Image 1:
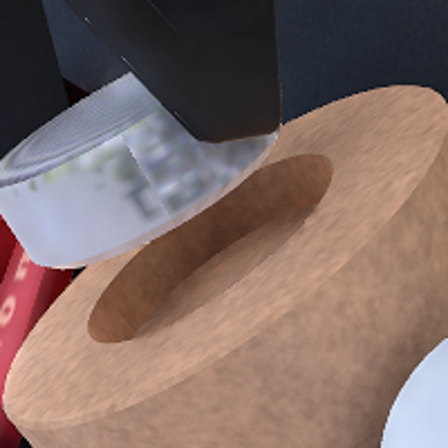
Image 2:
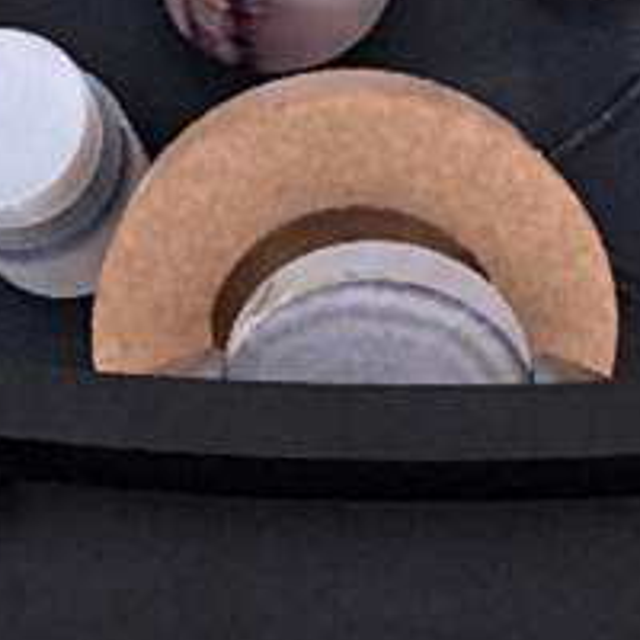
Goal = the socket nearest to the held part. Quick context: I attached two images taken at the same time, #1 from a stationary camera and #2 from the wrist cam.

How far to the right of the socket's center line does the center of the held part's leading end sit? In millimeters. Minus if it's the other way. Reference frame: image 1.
-1.1

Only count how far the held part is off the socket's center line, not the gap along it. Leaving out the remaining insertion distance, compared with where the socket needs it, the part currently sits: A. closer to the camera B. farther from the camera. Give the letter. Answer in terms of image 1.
B

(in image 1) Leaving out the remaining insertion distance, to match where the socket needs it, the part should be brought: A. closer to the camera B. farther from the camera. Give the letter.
A

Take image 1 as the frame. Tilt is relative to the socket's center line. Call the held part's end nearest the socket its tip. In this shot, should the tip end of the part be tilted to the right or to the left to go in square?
It should be tilted to the right.

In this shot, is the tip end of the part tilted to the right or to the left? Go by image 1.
It's tilted to the left.

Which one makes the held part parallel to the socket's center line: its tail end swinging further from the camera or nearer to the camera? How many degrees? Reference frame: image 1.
1° further

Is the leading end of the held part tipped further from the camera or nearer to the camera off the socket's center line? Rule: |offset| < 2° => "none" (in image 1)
none

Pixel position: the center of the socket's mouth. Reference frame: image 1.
(204, 246)

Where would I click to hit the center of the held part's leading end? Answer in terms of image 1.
(157, 196)

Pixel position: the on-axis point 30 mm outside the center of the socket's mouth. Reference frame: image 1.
(66, 58)

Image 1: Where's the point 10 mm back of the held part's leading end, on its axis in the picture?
(120, 129)

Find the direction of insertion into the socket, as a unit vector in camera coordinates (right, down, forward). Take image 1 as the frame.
[0.60, 0.74, 0.31]

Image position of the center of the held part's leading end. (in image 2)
(378, 372)

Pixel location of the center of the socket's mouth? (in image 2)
(357, 346)

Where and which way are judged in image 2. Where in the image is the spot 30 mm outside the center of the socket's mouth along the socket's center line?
(373, 441)

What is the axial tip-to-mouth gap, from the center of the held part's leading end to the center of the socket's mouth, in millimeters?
8.7

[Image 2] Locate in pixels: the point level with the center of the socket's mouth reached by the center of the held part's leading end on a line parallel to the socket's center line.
(373, 347)

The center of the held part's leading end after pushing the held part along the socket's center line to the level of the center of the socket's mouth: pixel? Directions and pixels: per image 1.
(195, 248)

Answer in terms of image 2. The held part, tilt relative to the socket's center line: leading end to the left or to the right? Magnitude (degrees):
6° right
